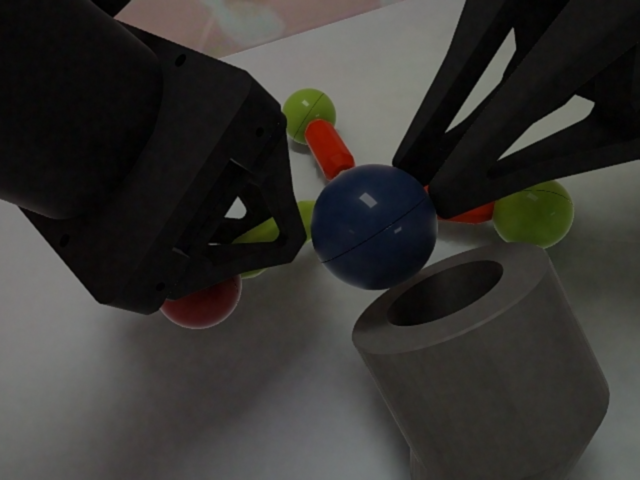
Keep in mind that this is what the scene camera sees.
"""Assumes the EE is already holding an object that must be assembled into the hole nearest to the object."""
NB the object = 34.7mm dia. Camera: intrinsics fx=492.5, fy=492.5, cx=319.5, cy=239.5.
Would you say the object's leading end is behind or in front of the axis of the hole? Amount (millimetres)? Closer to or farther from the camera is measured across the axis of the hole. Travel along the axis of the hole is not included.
2.9 mm in front
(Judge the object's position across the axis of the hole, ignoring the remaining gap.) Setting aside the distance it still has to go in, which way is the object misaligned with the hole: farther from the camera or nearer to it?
Nearer
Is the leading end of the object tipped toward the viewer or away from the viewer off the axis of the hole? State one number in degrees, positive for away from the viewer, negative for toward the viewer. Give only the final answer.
-3
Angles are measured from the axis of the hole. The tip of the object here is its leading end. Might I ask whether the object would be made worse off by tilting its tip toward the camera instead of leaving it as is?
Yes
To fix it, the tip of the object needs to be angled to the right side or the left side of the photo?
It needs to be angled to the left side.
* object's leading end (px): (406, 279)
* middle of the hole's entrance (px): (442, 291)
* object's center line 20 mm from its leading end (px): (368, 219)
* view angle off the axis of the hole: 70 deg
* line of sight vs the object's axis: 77 deg
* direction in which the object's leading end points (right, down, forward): [0.55, 0.83, 0.07]
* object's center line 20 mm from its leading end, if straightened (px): (374, 216)
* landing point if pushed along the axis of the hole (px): (420, 305)
